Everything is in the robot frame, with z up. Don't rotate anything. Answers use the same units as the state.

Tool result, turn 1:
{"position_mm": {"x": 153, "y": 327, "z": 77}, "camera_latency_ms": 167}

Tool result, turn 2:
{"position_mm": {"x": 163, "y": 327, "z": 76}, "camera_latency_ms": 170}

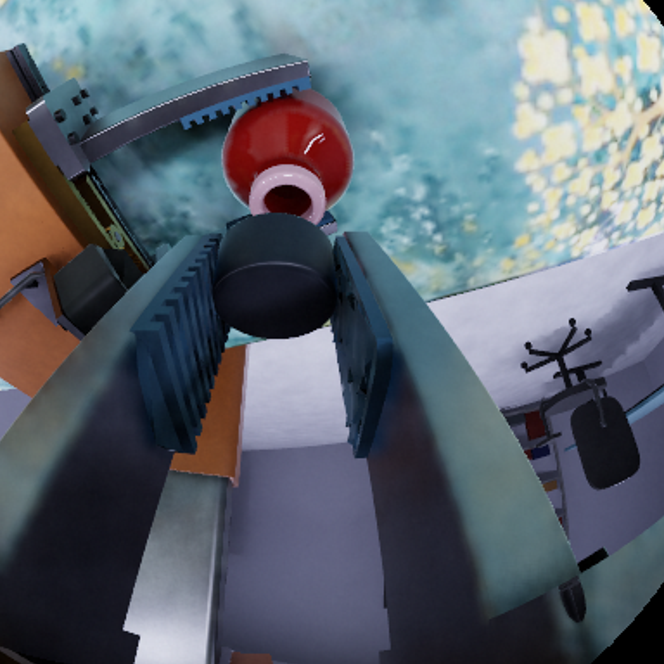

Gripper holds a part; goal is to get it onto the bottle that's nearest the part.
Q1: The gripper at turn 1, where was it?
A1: {"x": 153, "y": 327, "z": 77}

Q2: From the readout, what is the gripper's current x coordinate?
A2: 163 mm

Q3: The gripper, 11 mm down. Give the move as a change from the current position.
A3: {"x": 0, "y": 0, "z": -11}
